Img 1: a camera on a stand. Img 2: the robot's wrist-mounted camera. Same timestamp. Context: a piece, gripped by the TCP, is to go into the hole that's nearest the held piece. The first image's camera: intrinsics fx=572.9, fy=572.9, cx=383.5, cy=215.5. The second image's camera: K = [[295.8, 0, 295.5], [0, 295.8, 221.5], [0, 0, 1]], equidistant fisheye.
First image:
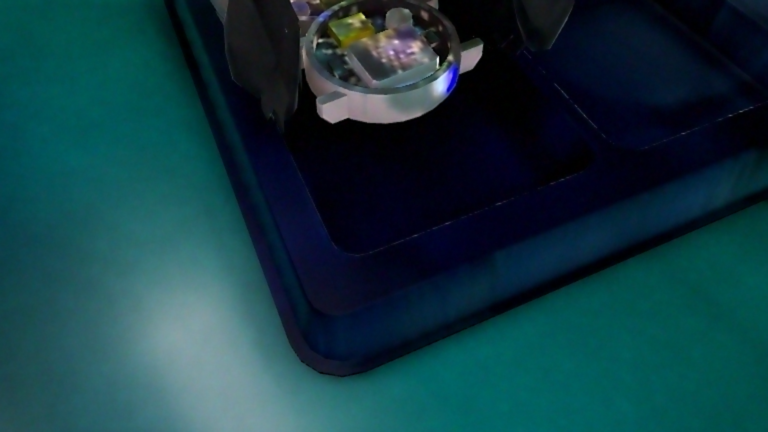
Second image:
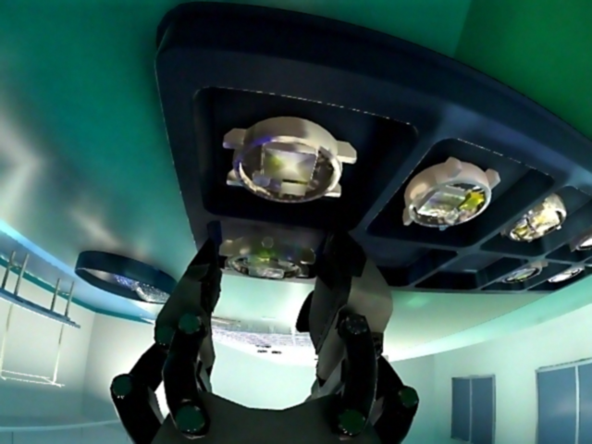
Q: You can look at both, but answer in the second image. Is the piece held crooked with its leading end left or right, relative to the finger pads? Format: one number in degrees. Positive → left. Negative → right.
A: -3.1
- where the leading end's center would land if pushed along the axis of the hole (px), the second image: (268, 244)
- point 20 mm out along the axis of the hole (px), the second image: (266, 292)
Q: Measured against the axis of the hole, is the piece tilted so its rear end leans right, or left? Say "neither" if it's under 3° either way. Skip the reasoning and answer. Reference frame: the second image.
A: neither
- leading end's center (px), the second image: (268, 249)
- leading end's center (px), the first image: (382, 73)
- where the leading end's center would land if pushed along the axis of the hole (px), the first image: (382, 80)
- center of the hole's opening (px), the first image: (414, 112)
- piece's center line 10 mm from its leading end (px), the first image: (381, 39)
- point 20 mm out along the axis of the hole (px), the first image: (416, 41)
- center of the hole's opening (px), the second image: (270, 255)
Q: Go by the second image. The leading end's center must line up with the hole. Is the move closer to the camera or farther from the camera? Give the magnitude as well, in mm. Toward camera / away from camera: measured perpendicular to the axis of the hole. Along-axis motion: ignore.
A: farther, 13.8 mm
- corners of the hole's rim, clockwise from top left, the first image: (251, 70), (465, 8), (604, 162), (340, 262)
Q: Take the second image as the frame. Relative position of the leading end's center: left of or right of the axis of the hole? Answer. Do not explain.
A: left
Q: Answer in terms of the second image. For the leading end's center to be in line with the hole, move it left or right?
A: right
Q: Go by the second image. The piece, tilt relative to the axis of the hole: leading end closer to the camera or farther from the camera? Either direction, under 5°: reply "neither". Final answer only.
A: neither
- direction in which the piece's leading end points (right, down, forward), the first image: [0.01, 0.57, 0.82]
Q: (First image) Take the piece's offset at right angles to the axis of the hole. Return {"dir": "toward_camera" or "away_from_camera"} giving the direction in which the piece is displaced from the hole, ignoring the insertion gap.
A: {"dir": "away_from_camera"}
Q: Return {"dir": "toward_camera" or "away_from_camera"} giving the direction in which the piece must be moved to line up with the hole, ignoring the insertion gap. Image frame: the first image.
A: {"dir": "toward_camera"}
